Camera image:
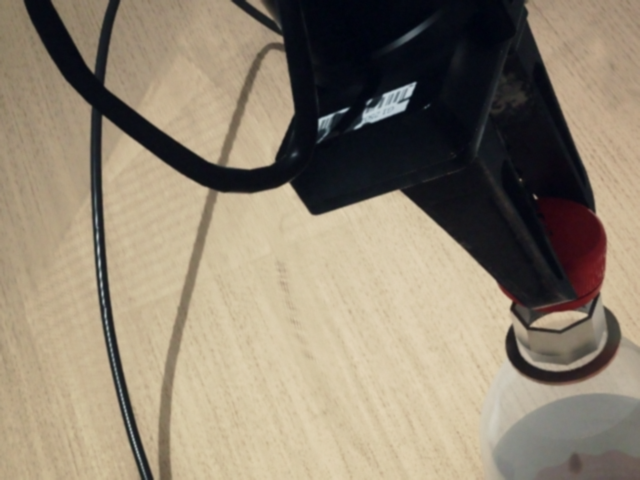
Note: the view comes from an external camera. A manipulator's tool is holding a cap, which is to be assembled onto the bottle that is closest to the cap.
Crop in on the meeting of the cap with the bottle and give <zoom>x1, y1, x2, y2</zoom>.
<zoom>440, 180, 630, 370</zoom>
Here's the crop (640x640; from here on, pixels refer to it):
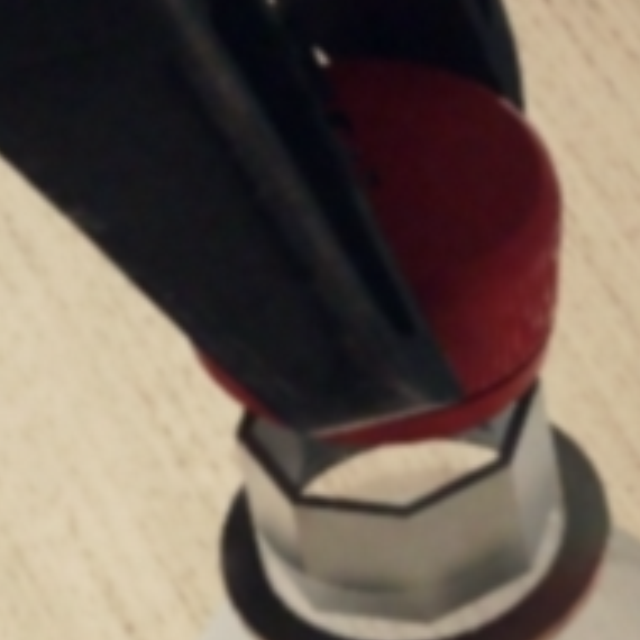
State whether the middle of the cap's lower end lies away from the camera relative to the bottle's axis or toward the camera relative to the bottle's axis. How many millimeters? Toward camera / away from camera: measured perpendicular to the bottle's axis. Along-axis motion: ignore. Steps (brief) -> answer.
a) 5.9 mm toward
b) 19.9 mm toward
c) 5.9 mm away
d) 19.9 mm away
Leading end at [366, 315], bottle at [386, 406]
Gap along the axis ≈ 5.1 mm
Pushed straight on, it lands at [375, 357]
Its miss has a component of 50.6 px away from the camera
Scale that way ≈ 8.57 px/mm
Offset = 50.6 / 8.57 = 5.9 mm
So: c
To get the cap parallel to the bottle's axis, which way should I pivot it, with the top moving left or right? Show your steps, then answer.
Leading end at [366, 315]
10 mm back along its center line: [374, 228]
If it were straight, that would be at [349, 230]
The difference has a component of 25.6 px right
At about 12.24 px/mm, that's 25.6 / 12.24 = 2.1 mm
Its top leans asin(2.1 / 10) = 12° that way, so its leading end points left
So: left
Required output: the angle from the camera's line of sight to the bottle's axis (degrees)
44°
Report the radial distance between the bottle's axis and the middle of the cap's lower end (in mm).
5.9 mm
